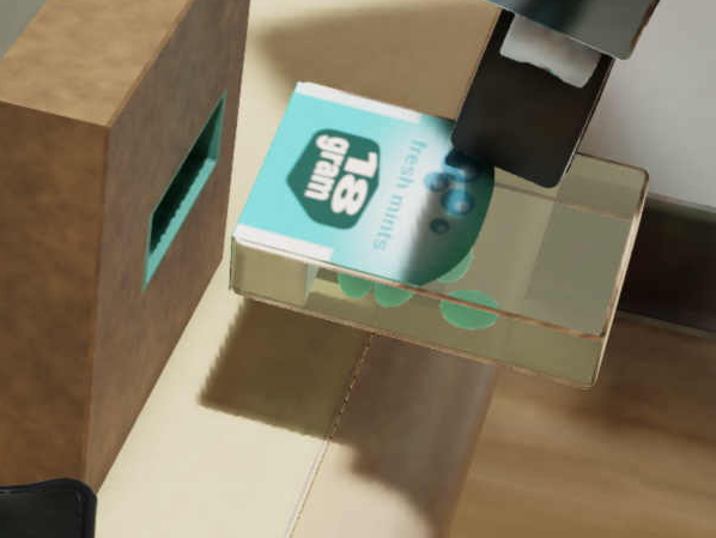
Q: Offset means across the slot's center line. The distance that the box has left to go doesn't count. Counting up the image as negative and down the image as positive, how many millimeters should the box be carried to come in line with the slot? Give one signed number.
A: +4.1 mm
